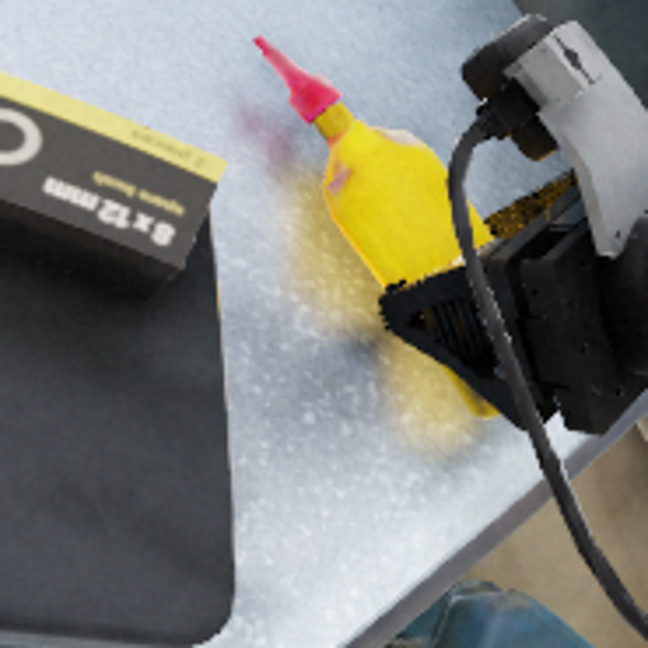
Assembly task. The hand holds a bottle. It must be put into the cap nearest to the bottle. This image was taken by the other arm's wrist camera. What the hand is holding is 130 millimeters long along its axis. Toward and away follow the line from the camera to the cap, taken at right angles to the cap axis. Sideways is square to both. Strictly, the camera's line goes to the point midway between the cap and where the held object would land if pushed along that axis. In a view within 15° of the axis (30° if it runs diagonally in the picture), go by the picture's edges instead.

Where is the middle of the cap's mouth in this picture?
(325, 109)

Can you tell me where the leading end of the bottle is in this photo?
(326, 112)

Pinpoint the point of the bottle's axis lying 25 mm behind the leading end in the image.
(367, 164)

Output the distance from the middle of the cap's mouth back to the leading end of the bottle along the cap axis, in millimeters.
1.4

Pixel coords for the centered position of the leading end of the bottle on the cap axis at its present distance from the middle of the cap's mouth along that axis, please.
(327, 112)

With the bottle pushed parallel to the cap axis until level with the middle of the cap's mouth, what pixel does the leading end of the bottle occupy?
(324, 109)

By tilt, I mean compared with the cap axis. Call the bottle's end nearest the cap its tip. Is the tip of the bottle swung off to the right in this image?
Yes.

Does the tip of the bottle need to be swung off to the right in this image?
No.
